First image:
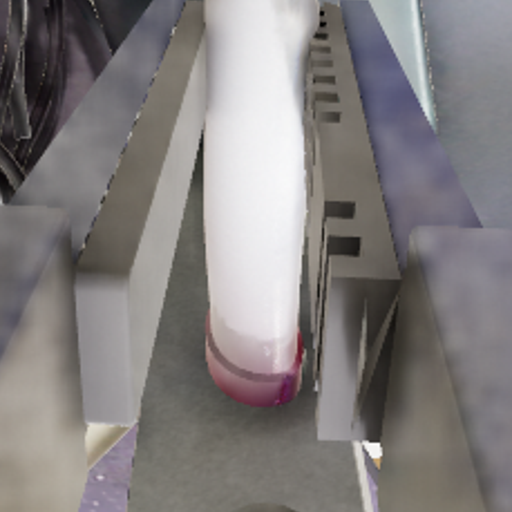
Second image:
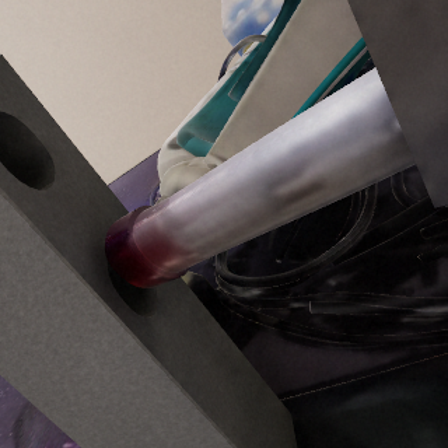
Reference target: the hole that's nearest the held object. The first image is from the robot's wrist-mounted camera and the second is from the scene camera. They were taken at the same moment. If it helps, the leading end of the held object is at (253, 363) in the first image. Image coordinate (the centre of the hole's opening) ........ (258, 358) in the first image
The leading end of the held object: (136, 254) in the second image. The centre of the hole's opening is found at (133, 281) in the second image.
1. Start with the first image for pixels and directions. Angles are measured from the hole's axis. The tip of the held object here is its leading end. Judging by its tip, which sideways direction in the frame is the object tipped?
Left

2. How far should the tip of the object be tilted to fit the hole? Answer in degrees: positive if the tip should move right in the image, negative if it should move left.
+11°

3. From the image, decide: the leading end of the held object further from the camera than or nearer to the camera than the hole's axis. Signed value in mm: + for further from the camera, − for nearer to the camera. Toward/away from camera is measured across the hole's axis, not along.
-5.3

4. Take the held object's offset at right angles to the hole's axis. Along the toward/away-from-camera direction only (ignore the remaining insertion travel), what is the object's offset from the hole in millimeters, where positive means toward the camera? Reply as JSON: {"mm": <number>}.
{"mm": 5.3}

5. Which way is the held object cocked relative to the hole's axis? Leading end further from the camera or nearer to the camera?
Further

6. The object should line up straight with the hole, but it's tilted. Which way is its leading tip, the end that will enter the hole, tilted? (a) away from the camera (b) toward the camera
a
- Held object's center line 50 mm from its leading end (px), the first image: (265, 98)
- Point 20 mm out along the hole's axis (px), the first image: (230, 261)
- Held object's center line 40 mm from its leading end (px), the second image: (344, 146)
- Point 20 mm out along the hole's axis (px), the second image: (227, 239)
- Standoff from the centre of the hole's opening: 4.3 mm
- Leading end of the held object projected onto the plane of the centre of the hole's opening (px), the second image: (118, 263)
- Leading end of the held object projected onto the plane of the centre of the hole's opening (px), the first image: (259, 383)
